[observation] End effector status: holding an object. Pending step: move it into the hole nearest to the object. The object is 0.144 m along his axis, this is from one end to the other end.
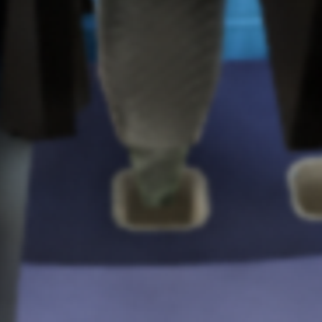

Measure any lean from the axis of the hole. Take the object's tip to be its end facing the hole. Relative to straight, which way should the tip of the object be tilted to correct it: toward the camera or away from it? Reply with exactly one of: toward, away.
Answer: away
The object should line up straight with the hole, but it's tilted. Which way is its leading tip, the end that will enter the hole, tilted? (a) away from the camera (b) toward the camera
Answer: b
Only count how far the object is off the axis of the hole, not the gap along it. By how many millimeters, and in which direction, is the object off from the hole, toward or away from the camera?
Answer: 4.5 mm toward the camera
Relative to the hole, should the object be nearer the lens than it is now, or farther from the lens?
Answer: Farther
